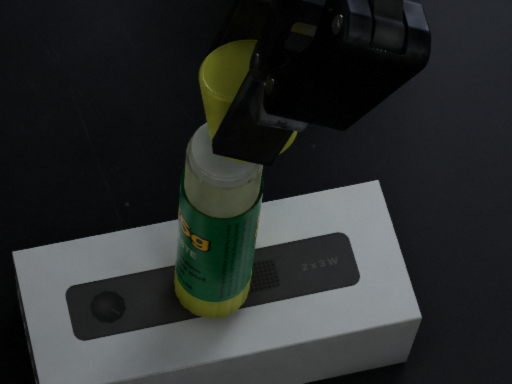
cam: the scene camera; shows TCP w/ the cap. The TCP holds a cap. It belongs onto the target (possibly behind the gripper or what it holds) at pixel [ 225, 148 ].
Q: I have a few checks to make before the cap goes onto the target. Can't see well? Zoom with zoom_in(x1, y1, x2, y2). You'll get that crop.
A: zoom_in(140, 40, 360, 260)
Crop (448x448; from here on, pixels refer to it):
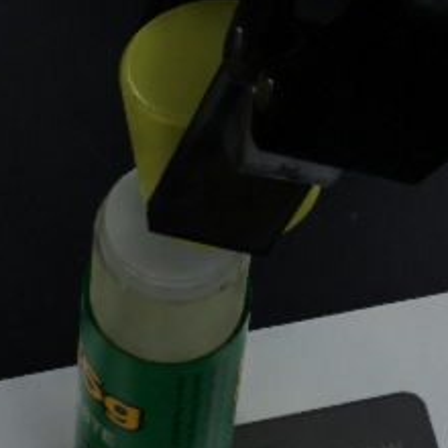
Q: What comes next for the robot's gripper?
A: Swing the cap's top 12° right and 13° towards the camera, pivoting on its lower end. Shift the cap 8.9 mm left and 4.5 mm towards the camera. Then slide it straight on.
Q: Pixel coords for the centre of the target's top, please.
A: (174, 220)
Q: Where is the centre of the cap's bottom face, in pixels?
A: (231, 184)
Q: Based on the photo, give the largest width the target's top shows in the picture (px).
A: 148 px
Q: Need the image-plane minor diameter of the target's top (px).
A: 127 px
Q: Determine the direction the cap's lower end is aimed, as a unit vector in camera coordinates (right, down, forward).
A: [0.12, 0.67, 0.73]
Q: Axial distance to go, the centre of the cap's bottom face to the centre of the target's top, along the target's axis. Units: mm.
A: 6.5 mm
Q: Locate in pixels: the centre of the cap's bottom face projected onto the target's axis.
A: (176, 201)
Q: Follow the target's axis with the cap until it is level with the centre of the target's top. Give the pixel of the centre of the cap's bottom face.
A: (229, 203)
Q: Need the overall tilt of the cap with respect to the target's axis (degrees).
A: 18°
